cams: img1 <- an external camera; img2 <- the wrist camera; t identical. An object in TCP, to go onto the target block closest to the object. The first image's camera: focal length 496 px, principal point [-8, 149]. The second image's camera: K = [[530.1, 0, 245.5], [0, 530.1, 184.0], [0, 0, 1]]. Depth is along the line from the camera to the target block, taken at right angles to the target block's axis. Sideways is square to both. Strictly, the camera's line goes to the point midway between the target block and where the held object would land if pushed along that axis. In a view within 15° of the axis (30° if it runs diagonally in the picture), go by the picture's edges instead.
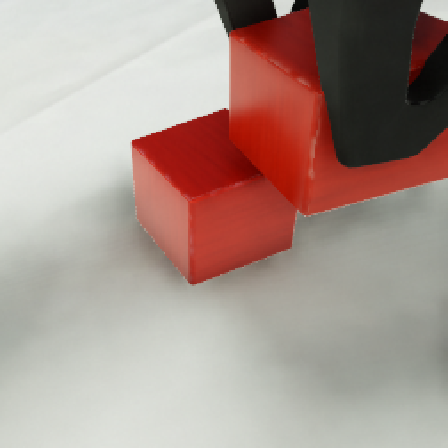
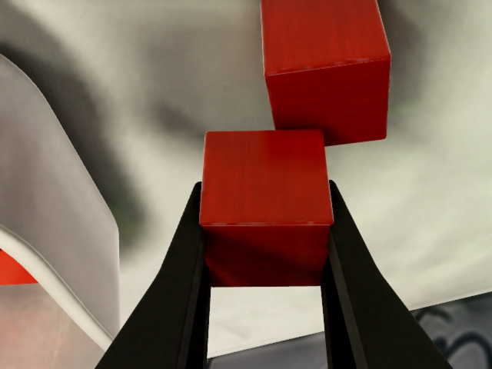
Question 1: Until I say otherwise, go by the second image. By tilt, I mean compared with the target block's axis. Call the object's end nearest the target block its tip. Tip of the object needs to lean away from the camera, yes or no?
No

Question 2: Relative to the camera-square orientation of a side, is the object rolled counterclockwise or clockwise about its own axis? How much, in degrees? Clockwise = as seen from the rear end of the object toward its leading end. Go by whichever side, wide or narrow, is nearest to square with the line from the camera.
1.2 deg clockwise

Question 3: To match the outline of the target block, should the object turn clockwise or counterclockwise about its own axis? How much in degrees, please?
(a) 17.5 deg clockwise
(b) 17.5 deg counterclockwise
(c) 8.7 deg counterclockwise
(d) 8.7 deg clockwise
c

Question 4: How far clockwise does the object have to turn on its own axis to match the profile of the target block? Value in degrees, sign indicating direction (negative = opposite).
-8.7

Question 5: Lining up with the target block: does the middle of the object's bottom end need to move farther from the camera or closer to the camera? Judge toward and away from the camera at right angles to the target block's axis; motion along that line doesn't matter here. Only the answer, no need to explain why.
closer

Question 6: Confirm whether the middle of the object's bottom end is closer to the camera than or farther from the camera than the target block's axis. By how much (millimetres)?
17.1 mm farther
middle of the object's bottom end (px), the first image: [328, 156]
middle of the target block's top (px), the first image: [210, 148]
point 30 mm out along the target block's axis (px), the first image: [213, 44]
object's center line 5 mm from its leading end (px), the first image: [331, 139]
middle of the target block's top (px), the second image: [330, 109]
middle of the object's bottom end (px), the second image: [263, 166]
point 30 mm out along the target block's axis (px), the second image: [344, 204]
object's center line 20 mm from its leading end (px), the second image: [265, 223]
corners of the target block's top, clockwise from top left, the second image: [263, 73], [392, 55], [387, 141], [279, 154]
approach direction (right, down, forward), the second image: [-0.02, -0.81, 0.59]
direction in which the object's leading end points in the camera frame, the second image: [0.00, -0.78, 0.63]
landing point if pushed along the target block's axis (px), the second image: [263, 157]
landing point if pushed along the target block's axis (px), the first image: [326, 168]

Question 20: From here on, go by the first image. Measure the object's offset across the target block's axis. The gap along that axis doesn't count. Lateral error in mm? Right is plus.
25.8 mm

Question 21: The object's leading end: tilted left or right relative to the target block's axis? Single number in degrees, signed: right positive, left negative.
1.7

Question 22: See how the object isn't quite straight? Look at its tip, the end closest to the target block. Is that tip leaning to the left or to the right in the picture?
Right
